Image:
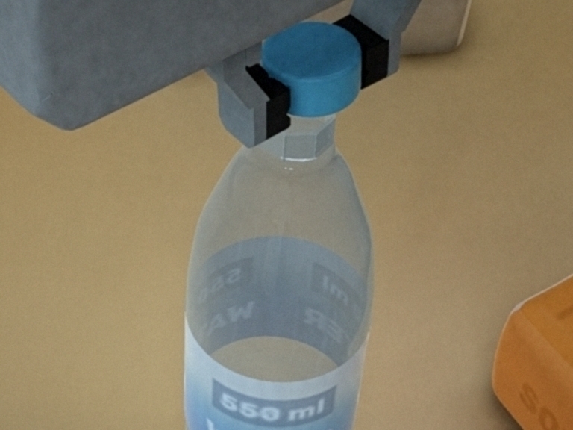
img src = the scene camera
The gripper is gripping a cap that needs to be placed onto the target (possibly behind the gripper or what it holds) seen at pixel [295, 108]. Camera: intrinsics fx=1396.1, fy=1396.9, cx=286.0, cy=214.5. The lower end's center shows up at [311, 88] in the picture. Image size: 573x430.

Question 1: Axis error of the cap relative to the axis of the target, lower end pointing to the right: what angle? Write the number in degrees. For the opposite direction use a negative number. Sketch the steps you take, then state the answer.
Lower end at [311, 88]
10 mm back along its center line: [310, 62]
If it were straight, that would be at [313, 63]
The difference has a component of 2.7 px to the left
At about 3.25 px/mm, that's 2.7 / 3.25 = 0.8 mm
Its upper end leans asin(0.8 / 10) = 5° that way, so its lower end points to the right
Final answer: 5
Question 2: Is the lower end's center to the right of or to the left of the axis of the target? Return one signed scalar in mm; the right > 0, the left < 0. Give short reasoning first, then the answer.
Lower end at [311, 88], target at [295, 108]
Gap along the axis ≈ 3.2 mm
Pushed straight on, it lands at [310, 95]
Its miss has a component of 13.5 px to the right
Scale that way ≈ 3.2 px/mm
Offset = 13.5 / 3.2 = 4.2 mm
Final answer: 4.2
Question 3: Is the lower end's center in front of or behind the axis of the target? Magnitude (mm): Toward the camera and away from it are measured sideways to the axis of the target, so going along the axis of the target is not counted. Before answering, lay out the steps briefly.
Lower end at [311, 88], target at [295, 108]
Gap along the axis ≈ 3.2 mm
Pushed straight on, it lands at [310, 95]
Its miss has a component of 14.0 px away from the viewer
Scale that way ≈ 2.18 px/mm
Offset = 14.0 / 2.18 = 6.4 mm
Final answer: 6.4 mm behind
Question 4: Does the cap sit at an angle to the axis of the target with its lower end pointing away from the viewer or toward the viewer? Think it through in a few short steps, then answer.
If it were straight, the cap would be seen about 48° from end-on
It's seen about 53° from end-on
Its upper end leans 53 - 48 = 5° away from the viewer, so its lower end points toward the viewer
Final answer: Toward
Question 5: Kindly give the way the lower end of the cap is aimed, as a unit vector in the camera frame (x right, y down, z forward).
[0.02, 0.73, 0.68]
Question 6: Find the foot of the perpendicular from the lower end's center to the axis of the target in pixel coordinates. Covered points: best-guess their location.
[296, 100]
